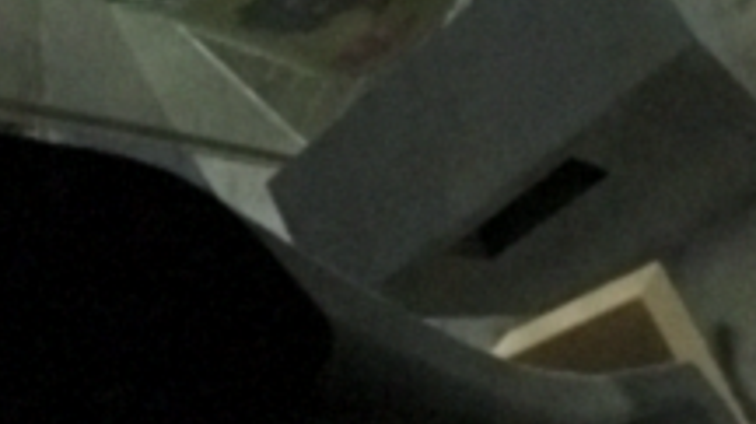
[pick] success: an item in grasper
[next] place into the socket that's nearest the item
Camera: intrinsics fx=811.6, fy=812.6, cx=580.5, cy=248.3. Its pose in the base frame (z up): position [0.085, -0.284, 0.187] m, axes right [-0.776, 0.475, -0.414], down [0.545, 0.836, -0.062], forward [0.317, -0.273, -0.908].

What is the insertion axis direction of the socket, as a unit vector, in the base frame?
[0.00, -1.00, 0.00]
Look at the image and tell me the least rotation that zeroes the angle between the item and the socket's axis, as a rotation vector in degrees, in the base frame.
[21, 0, 8]
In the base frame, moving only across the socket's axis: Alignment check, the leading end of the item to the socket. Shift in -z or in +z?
-z
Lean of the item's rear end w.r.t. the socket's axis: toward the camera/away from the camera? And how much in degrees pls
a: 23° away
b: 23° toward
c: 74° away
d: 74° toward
a
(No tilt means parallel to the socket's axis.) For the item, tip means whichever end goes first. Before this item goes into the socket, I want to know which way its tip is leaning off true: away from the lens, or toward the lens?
Toward the lens
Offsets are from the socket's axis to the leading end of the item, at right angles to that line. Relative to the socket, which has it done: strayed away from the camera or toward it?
toward
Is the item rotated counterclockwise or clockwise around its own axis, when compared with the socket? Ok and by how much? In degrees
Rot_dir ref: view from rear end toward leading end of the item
Counterclockwise, 1°
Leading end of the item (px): (566, 314)
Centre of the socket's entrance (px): (527, 212)
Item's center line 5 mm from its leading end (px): (585, 348)
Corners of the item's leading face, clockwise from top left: (507, 332), (658, 259), (639, 293), (469, 373)
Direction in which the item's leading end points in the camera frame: [-0.49, -0.87, -0.12]
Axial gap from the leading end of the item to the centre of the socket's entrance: 20.4 mm
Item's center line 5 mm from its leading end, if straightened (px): (585, 348)
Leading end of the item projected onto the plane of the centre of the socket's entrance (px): (495, 185)
